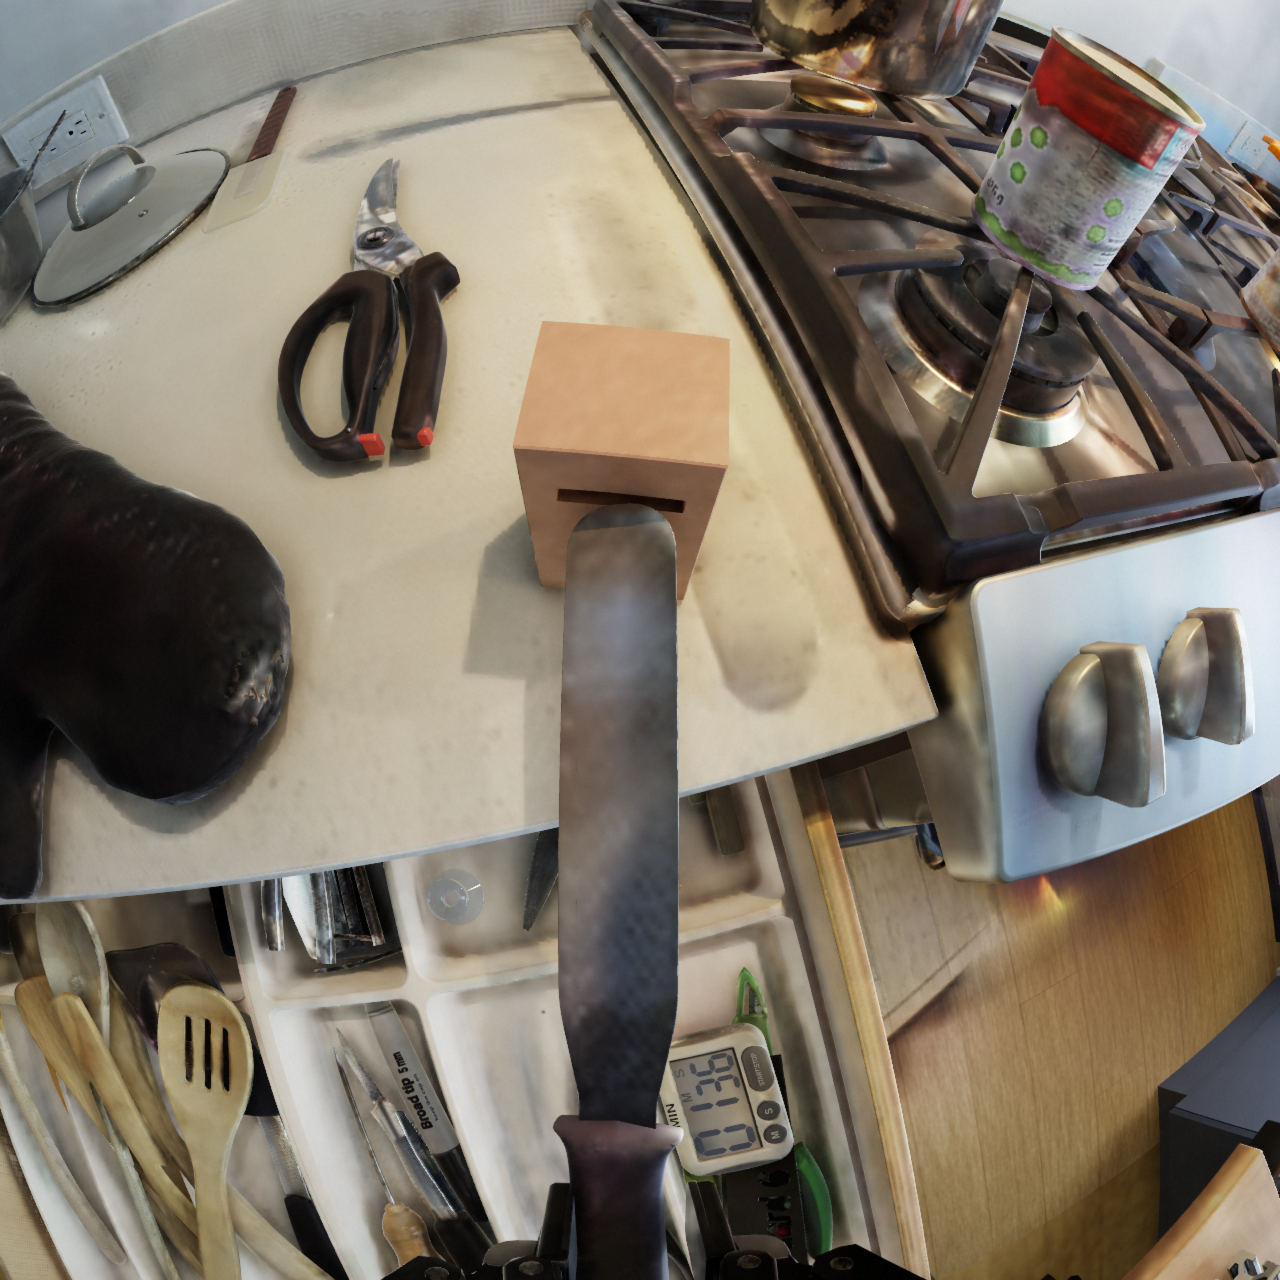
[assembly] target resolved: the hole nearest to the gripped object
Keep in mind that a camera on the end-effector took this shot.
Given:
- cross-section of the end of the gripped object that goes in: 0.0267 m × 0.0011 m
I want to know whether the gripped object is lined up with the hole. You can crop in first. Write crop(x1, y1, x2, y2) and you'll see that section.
crop(380, 280, 910, 810)
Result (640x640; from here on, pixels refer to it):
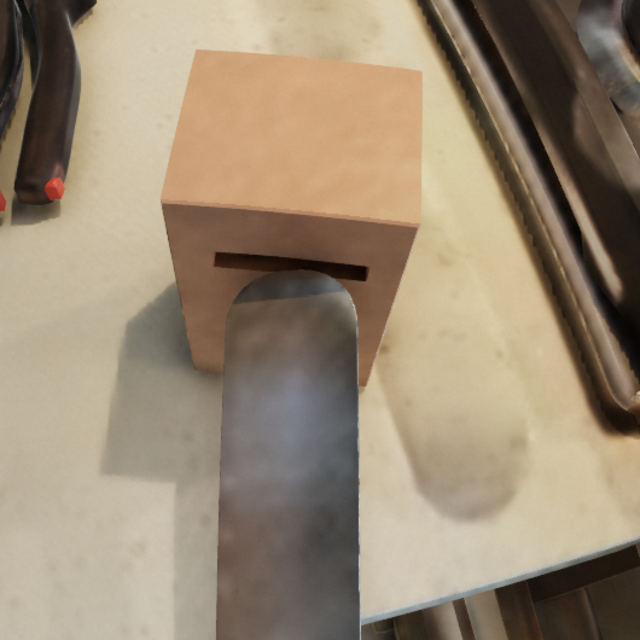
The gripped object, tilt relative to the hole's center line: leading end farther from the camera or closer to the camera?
closer
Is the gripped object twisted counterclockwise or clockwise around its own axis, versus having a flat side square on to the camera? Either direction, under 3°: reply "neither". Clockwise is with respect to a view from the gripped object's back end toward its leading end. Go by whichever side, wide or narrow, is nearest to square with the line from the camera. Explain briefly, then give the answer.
Across its leading end, its midline runs from (253, 274) to (326, 268)
Square to the camera, that would run from (252, 271) to (327, 271)
So it's rolled about 13° counterclockwise
=> counterclockwise
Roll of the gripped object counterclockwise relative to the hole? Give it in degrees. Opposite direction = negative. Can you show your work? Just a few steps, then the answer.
Across its leading end, its midline runs from (253, 274) to (326, 268)
Matched to the hole, that would run from (252, 270) to (327, 271)
So it's rolled about 14° counterclockwise
=> +14
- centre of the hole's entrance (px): (290, 265)
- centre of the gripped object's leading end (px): (289, 271)
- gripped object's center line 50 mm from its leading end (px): (290, 522)
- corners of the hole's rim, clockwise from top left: (210, 250), (370, 266), (366, 281), (212, 266)
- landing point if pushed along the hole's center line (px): (290, 264)
